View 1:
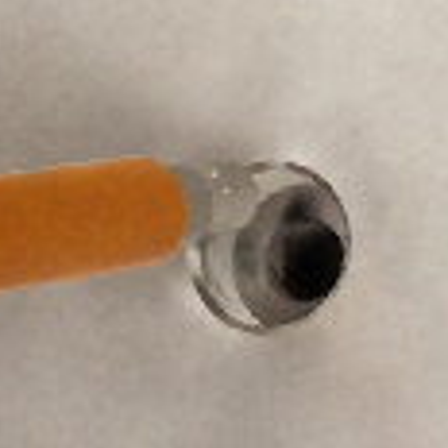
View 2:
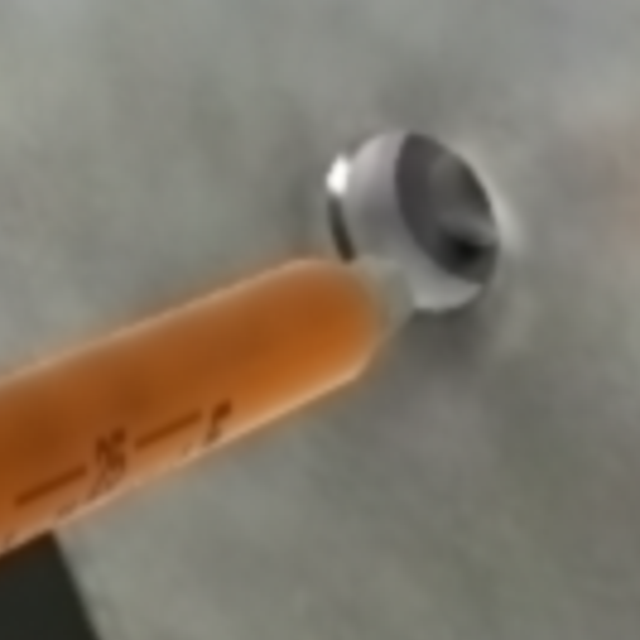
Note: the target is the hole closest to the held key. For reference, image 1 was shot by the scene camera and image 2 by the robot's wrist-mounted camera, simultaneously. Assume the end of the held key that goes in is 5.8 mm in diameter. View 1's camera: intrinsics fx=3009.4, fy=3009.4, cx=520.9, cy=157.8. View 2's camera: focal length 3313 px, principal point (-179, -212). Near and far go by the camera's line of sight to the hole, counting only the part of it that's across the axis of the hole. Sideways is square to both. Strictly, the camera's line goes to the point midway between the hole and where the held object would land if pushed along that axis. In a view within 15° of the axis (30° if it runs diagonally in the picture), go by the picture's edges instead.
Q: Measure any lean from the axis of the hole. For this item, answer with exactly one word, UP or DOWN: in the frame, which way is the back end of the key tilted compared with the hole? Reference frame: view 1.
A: DOWN

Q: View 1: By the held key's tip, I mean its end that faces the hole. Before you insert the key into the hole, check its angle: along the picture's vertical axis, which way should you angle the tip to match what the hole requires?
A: Down

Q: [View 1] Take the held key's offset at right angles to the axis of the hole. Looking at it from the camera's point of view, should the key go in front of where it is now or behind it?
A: front

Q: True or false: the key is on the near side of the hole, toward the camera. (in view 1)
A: False

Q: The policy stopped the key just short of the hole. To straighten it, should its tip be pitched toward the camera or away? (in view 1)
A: Its tip should be pitched away from the camera.
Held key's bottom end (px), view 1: (237, 194)
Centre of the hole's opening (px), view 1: (268, 247)
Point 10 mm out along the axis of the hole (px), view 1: (212, 227)
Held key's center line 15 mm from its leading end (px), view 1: (110, 214)
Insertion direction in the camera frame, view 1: [0.32, 0.17, 0.93]
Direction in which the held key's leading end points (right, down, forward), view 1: [0.50, -0.08, 0.86]
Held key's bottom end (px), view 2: (383, 292)
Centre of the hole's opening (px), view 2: (411, 223)
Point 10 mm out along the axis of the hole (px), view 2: (318, 266)
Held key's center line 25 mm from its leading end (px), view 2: (232, 360)
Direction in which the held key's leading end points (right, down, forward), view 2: [0.49, -0.02, 0.87]
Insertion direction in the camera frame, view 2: [0.70, -0.17, 0.69]
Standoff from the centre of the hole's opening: 3.3 mm
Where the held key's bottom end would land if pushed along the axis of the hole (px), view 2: (414, 278)
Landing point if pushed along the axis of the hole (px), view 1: (256, 201)

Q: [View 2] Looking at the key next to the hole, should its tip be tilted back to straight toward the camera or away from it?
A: Its tip should be tilted back toward the camera.

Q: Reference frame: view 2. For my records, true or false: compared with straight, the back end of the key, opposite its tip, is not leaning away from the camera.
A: True

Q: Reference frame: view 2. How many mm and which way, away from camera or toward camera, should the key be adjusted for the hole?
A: 1.8 mm toward the camera.

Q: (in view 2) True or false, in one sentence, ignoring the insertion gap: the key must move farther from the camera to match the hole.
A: False, it must not move farther from the camera.
